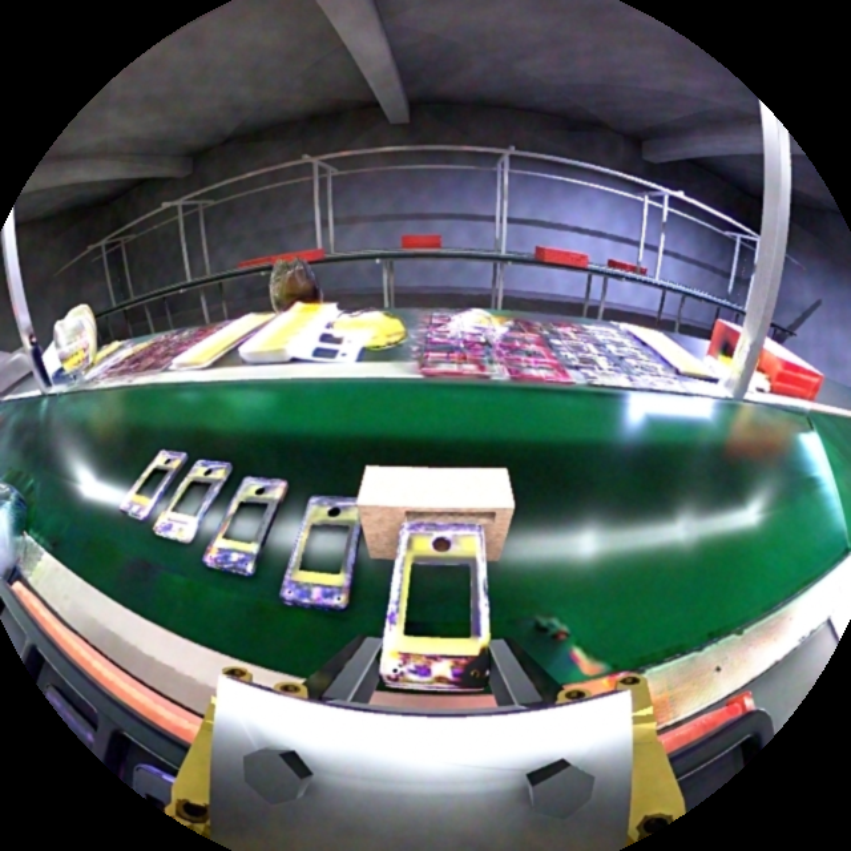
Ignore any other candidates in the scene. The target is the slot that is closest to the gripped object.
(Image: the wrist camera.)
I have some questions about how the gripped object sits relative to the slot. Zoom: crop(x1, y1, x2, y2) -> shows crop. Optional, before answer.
crop(300, 470, 590, 760)
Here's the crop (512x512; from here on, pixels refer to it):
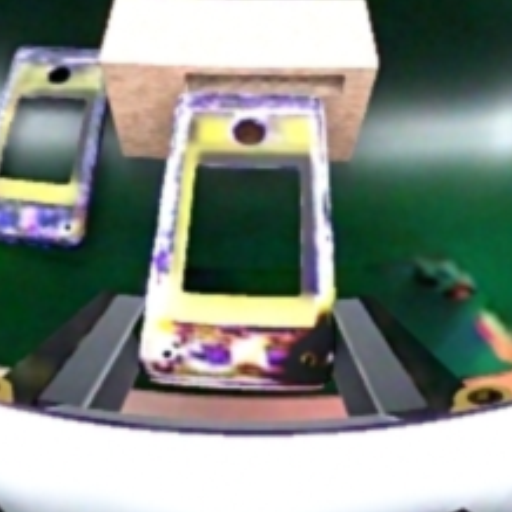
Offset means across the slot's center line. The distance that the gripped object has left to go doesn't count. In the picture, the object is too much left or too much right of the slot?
Too much left
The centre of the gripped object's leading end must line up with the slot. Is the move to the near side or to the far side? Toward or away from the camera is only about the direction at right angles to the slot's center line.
near side
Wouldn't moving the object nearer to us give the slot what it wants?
Yes
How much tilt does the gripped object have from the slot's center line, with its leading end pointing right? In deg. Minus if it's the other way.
+2
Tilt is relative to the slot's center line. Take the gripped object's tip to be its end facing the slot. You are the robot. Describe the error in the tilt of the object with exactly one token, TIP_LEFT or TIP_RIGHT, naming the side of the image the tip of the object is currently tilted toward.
TIP_RIGHT
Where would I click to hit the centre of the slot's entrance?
[264, 85]
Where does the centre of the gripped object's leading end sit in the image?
[250, 97]
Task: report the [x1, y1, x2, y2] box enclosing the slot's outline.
[183, 73, 346, 94]
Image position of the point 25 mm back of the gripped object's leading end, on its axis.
[248, 154]
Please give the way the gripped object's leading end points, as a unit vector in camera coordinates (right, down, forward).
[0.07, -0.56, 0.83]
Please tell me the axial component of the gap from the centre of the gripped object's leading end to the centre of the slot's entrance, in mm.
1.6
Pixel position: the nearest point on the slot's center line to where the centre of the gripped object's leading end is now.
[264, 88]
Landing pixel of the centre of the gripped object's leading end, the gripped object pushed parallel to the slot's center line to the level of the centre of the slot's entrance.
[250, 94]
